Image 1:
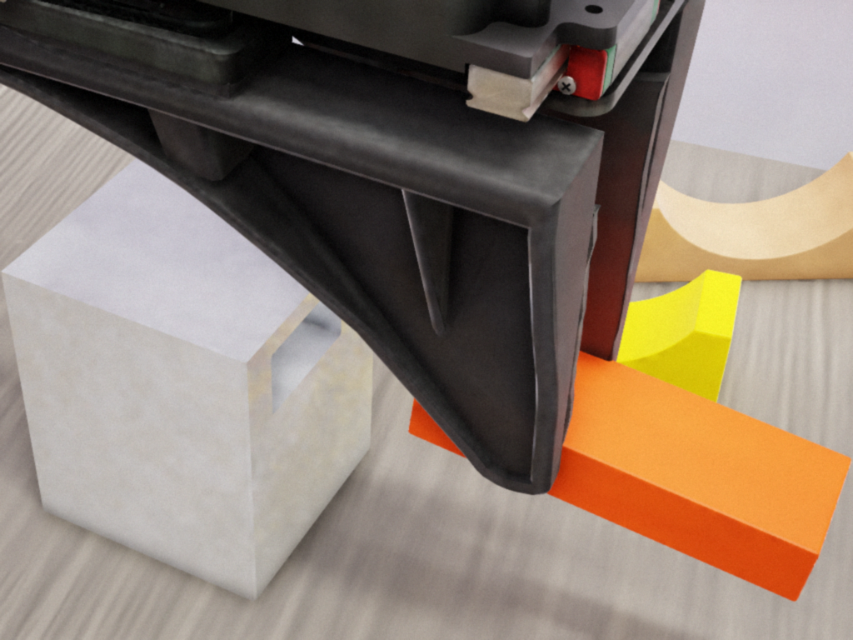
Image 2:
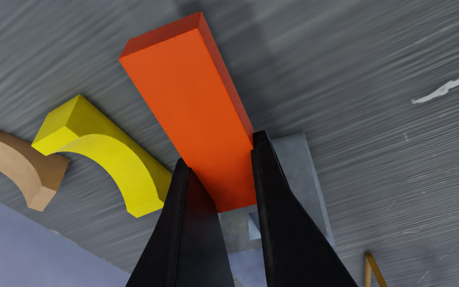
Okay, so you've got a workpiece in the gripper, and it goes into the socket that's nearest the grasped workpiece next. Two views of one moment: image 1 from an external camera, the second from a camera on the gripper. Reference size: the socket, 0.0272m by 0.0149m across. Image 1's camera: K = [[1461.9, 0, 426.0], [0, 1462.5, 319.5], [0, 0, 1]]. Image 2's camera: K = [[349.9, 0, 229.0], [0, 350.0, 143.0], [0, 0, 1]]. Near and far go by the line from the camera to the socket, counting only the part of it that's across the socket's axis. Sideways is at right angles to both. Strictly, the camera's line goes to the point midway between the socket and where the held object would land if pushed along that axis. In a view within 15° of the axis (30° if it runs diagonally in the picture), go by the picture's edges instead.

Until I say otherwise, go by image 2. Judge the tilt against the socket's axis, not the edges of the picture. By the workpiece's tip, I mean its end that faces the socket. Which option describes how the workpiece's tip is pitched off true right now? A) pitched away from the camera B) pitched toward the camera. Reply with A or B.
B
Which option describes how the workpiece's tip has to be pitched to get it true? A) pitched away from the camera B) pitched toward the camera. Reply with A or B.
A
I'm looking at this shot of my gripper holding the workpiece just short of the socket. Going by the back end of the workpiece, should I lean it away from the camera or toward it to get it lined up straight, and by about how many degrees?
Toward the camera, 5°
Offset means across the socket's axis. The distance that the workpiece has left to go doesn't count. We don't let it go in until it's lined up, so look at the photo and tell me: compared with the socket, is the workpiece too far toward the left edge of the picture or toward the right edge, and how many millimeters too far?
Toward the left edge, 6.0 mm
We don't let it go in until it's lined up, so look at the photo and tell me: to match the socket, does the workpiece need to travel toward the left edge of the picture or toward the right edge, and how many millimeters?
Toward the right edge, 6.0 mm
